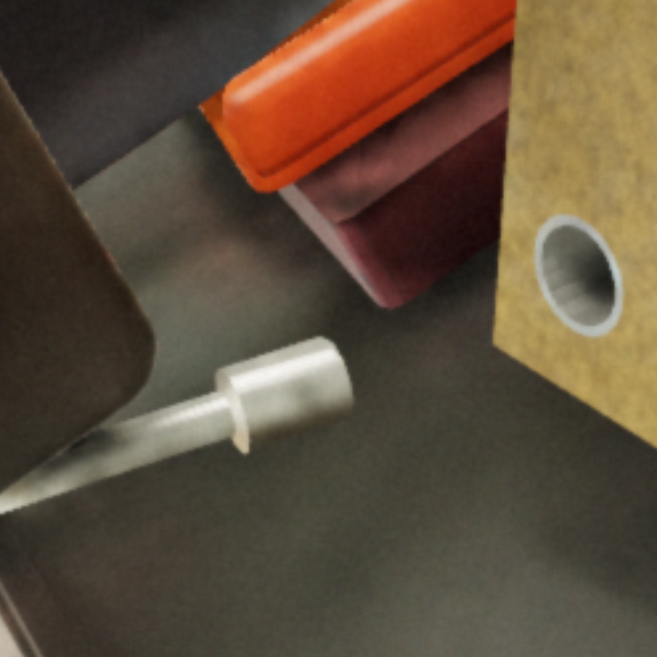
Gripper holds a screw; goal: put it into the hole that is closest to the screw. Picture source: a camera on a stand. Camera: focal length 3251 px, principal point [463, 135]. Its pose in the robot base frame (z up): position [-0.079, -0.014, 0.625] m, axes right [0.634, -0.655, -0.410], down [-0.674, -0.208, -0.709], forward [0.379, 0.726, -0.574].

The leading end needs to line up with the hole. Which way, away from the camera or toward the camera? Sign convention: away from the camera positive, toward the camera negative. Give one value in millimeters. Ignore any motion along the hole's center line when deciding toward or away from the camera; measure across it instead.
-0.4

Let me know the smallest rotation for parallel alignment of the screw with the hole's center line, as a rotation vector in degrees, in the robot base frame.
[8, 5, 16]

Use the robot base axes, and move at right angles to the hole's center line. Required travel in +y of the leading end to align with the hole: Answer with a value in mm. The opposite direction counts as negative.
-0.4

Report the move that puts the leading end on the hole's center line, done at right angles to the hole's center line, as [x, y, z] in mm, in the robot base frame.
[0.1, -0.4, 0.1]

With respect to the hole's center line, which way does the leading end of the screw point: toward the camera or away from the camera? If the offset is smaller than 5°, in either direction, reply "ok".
Toward

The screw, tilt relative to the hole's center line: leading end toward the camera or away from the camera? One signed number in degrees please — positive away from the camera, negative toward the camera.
-18
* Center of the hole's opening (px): [578, 275]
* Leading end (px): [337, 376]
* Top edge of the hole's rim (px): [556, 226]
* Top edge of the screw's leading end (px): [323, 334]
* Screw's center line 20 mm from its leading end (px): [39, 475]
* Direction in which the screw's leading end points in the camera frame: [0.90, -0.28, 0.32]
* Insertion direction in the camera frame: [0.74, -0.28, 0.61]
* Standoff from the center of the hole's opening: 20.8 mm
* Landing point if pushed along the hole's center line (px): [574, 276]
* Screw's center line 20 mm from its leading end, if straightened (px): [81, 486]
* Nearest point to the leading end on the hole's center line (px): [341, 376]
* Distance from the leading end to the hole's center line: 0.4 mm
